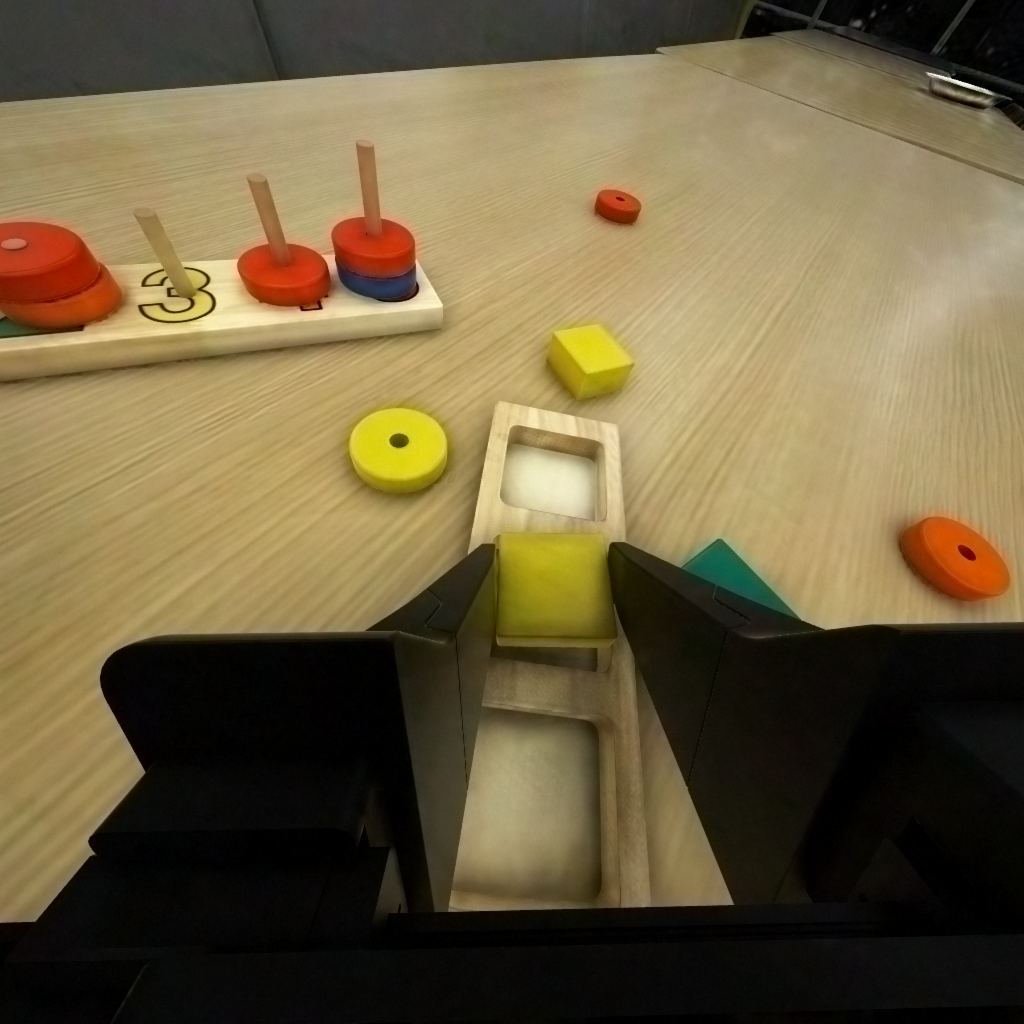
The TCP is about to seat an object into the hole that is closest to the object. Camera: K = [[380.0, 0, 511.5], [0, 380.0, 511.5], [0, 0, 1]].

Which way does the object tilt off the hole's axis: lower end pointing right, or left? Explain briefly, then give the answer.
Lower end at [550, 594]
10 mm back along its center line: [554, 581]
If it were straight, that would be at [559, 582]
The difference has a component of 5.3 px left
At about 3.46 px/mm, that's 5.3 / 3.46 = 1.5 mm
Its top leans asin(1.5 / 10) = 9° that way, so its lower end points right
Answer: Right
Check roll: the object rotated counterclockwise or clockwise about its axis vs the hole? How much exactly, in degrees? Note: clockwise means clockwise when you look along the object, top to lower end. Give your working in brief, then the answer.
Across its lower end, its midline runs from [498, 593] to [603, 595]
Matched to the hole, that would run from [499, 588] to [603, 599]
So it's rolled about 5° counterclockwise
Answer: Counterclockwise, 5°
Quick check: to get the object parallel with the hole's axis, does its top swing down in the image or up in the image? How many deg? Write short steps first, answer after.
Lower end at [550, 594]
10 mm back along its center line: [554, 581]
If it were straight, that would be at [559, 582]
The difference has a component of 1.2 px up in the image
At about 3.38 px/mm, that's 1.2 / 3.38 = 0.4 mm
Its top leans asin(0.4 / 10) = 2° that way, so its lower end points down in the image
Answer: Down, 2°
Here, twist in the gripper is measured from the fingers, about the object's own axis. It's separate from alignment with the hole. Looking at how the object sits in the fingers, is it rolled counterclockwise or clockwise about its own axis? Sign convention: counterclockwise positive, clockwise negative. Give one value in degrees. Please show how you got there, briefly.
Across its lower end, its midline runs from [498, 593] to [603, 595]
Square in the fingers, that would run from [498, 595] to [603, 593]
So it's rolled about 2° clockwise
Answer: -2
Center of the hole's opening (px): [548, 597]
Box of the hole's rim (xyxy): [475, 531, 612, 674]
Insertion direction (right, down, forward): [-0.16, 0.52, 0.84]
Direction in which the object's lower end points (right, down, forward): [-0.01, 0.55, 0.83]
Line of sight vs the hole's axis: 24°
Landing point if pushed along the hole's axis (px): [548, 597]
